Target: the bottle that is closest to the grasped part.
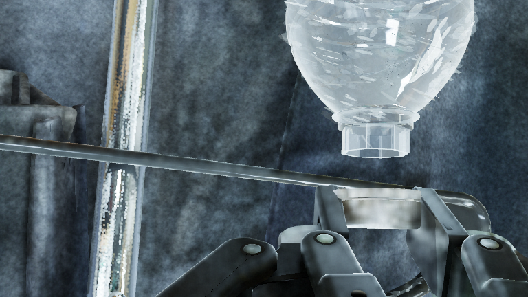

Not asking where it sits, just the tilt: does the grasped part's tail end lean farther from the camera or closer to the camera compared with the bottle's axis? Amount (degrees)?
0°
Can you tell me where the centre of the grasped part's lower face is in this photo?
[375, 191]
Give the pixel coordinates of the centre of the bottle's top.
[374, 153]
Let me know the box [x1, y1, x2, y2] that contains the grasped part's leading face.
[331, 188, 421, 193]
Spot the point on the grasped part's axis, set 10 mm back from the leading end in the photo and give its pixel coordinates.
[376, 222]
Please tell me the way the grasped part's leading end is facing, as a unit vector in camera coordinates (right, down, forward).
[0.02, -0.99, 0.15]
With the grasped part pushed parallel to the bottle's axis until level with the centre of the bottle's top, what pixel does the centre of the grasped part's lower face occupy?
[376, 150]
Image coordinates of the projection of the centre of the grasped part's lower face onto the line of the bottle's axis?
[374, 192]
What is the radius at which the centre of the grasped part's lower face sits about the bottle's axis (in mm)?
6.8
